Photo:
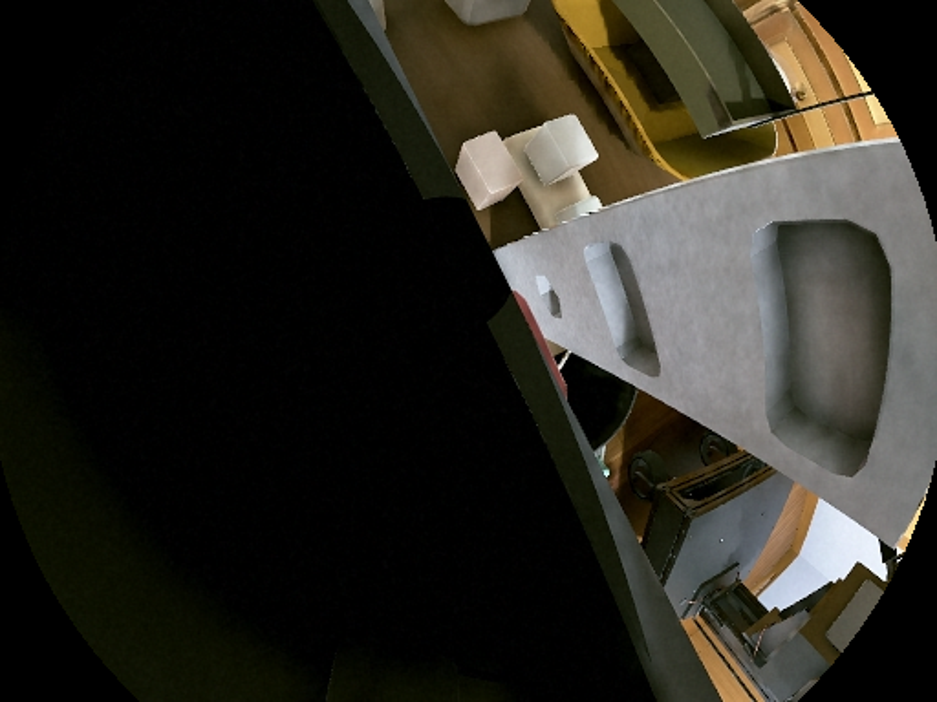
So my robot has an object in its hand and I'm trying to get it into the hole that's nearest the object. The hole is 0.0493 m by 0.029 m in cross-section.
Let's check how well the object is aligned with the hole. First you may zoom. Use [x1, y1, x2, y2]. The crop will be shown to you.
[430, 160, 720, 450]
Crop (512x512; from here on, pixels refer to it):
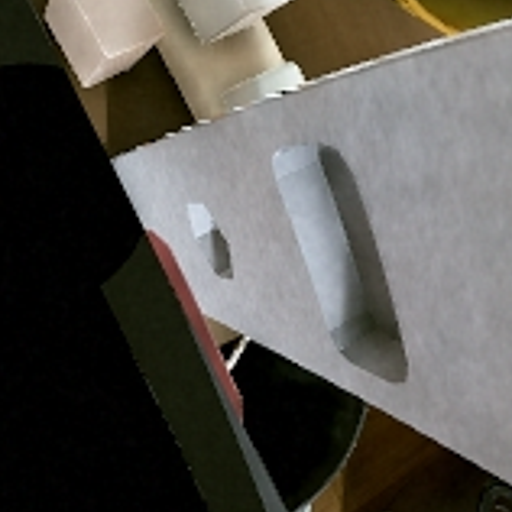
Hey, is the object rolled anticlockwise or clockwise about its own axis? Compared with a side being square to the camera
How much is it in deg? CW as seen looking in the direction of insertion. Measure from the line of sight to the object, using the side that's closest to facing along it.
14 deg clockwise
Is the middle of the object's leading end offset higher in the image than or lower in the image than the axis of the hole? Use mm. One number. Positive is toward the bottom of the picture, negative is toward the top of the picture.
-3.3
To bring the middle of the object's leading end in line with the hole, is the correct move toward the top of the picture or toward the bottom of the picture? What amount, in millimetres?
3.3 mm down
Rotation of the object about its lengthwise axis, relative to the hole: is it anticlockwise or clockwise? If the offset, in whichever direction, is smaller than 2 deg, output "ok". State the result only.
anticlockwise
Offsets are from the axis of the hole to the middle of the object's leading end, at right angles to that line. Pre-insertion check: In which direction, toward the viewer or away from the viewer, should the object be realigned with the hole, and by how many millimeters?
Toward the viewer, 10.5 mm
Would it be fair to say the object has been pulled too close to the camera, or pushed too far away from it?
pushed
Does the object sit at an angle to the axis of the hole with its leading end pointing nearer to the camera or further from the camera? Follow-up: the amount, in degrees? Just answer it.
1 deg nearer
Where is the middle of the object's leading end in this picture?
(197, 320)
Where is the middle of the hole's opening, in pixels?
(340, 265)
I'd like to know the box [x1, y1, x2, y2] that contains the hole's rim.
[271, 142, 406, 383]
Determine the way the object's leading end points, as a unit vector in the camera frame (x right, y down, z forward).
[0.88, -0.47, 0.01]
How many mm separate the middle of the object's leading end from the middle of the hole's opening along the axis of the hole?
28.6 mm
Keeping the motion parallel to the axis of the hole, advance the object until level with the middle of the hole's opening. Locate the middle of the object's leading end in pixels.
(312, 261)
